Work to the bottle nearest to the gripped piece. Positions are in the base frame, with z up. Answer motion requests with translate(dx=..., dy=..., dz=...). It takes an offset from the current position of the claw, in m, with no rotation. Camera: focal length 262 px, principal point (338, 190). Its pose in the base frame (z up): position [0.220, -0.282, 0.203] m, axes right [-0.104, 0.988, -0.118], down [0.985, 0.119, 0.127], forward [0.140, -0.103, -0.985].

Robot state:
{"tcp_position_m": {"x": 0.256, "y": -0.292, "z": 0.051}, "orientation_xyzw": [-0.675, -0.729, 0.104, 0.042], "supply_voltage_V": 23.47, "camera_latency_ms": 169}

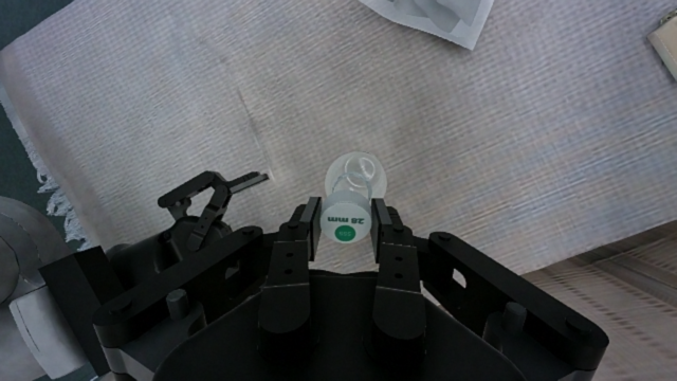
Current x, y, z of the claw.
{"x": 0.256, "y": -0.292, "z": 0.051}

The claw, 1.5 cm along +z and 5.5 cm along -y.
translate(dx=0.000, dy=-0.055, dz=0.015)

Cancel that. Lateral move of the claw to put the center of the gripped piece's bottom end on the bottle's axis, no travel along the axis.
translate(dx=-0.005, dy=0.000, dz=0.000)
